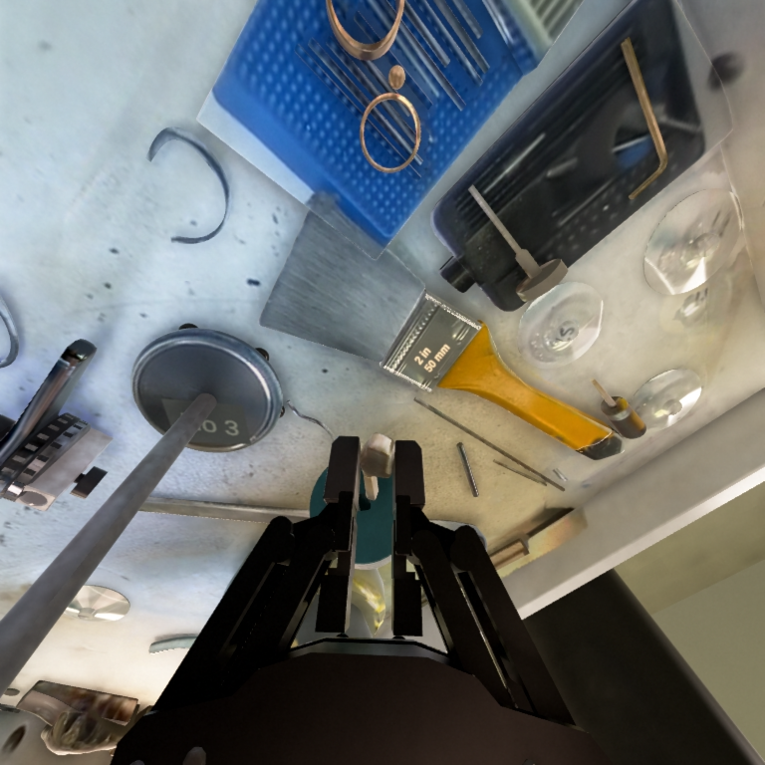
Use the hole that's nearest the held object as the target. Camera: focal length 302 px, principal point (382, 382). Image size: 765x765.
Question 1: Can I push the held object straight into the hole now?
Not yet. Turn the held object 24° anticlockwise, as seen from its tail end. Move the held object 5 mm to the left and 3 mm toward the bottom of the picture. Then push it straight in.
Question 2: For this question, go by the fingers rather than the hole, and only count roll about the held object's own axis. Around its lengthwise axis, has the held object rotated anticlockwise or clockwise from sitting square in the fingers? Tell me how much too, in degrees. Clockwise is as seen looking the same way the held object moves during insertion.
clockwise, 16°
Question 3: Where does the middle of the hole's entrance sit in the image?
(363, 501)
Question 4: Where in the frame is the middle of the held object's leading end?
(372, 494)
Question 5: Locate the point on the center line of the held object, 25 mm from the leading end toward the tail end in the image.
(370, 478)
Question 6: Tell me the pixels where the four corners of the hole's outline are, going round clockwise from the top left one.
(355, 494), (369, 492), (371, 509), (356, 511)
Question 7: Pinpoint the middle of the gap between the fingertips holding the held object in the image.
(377, 439)
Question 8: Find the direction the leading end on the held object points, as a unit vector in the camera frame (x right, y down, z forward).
[0.00, 0.56, 0.83]
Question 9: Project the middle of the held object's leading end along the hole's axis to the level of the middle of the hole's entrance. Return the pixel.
(372, 496)
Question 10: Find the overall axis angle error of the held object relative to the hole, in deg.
1°
